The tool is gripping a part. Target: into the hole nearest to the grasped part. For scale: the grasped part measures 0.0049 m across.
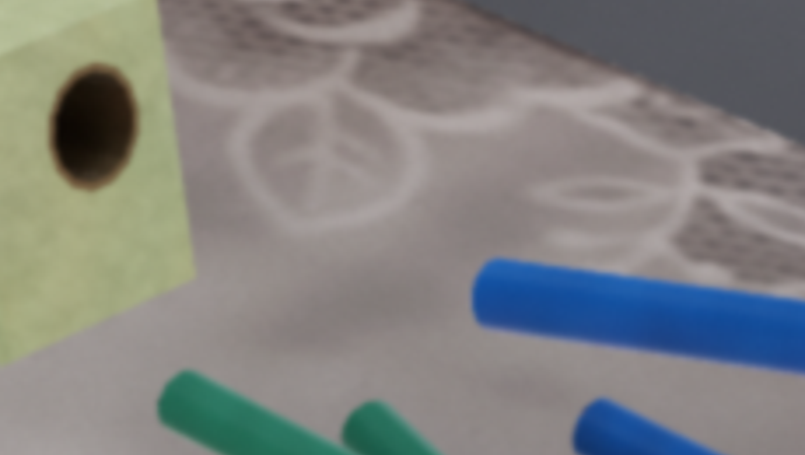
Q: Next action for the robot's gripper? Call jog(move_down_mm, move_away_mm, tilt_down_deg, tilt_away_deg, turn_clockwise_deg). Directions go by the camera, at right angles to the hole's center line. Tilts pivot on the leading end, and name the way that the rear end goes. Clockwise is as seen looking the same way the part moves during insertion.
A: jog(-6.4, -7.0, 2, -5, 0)
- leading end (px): x=489, y=293
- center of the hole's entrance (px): x=93, y=126
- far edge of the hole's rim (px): x=132, y=133
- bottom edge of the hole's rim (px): x=84, y=182
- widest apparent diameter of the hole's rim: 112 px
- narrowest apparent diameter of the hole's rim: 77 px
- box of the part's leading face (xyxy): [467, 257, 511, 330]
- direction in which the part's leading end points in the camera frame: [-0.78, -0.10, 0.62]
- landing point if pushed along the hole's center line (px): x=148, y=232
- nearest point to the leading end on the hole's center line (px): x=435, y=184
